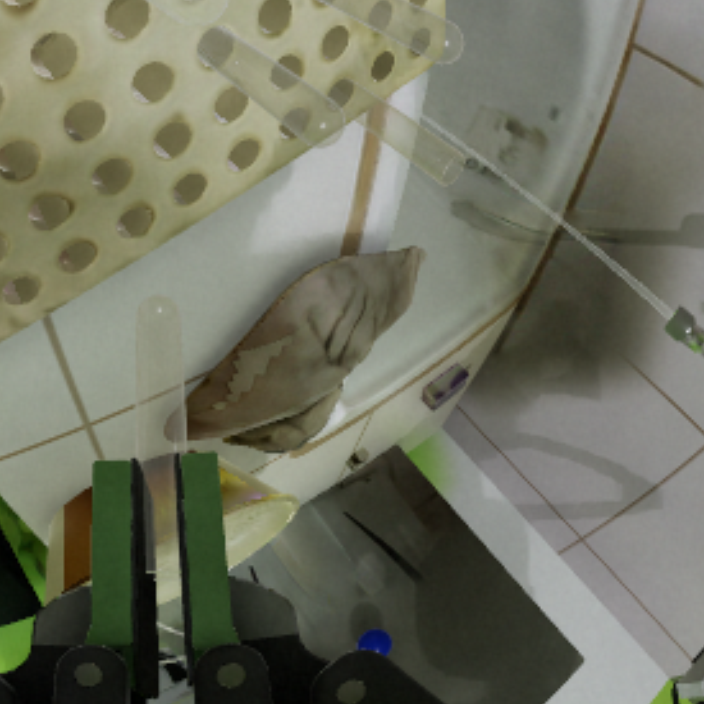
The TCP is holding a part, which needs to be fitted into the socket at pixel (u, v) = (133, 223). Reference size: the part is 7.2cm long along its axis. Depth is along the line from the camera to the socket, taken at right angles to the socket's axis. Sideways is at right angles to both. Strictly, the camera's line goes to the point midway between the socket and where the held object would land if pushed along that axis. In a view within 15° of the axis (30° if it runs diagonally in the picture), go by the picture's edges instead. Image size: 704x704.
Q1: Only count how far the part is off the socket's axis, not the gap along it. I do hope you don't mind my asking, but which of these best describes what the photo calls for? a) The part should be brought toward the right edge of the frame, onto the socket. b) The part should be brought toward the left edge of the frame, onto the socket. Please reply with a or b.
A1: a

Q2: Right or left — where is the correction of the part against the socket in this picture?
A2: Right

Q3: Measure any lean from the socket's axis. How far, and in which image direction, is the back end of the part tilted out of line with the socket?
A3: 24° to the left

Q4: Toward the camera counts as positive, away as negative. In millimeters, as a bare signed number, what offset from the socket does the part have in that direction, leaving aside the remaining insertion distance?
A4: 7.9
